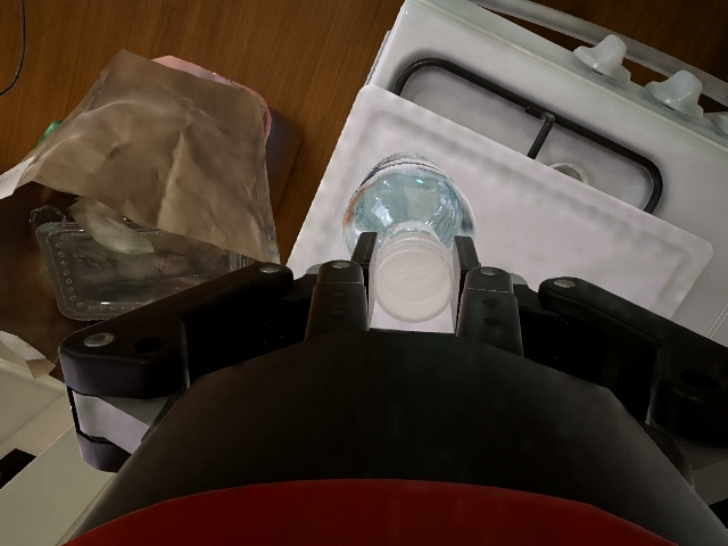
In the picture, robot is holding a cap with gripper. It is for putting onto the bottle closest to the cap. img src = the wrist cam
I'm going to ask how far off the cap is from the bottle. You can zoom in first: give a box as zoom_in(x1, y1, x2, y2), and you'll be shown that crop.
zoom_in(350, 200, 470, 320)
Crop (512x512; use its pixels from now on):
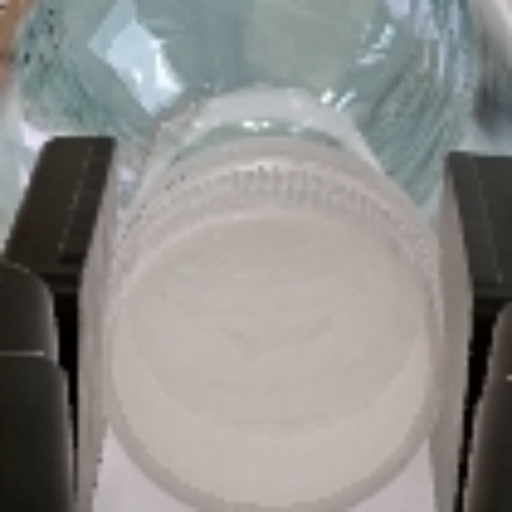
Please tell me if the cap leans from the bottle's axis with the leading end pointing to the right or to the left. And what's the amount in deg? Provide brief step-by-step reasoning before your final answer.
Leading end at (272, 303)
10 mm back along its center line: (269, 349)
If it were straight, that would be at (277, 336)
The difference has a component of 7.2 px to the left
At about 12.99 px/mm, that's 7.2 / 12.99 = 0.6 mm
Its tail end leans asin(0.6 / 10) = 3° that way, so its leading end points to the right
So: right, 3°
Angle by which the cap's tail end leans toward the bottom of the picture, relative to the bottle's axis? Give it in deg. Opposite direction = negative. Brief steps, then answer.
Leading end at (272, 303)
10 mm back along its center line: (269, 349)
If it were straight, that would be at (277, 336)
The difference has a component of 13.2 px toward the bottom of the picture
At about 12.44 px/mm, that's 13.2 / 12.44 = 1.1 mm
Its tail end leans asin(1.1 / 10) = 6° that way, so its leading end points toward the top of the picture
So: 6
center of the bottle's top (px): (264, 255)
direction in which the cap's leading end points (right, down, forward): [0.11, -0.36, 0.93]
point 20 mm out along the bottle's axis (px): (272, 314)
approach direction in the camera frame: [0.06, -0.26, 0.96]
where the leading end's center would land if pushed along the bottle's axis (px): (266, 256)
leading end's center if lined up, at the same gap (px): (270, 302)
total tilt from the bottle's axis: 7°
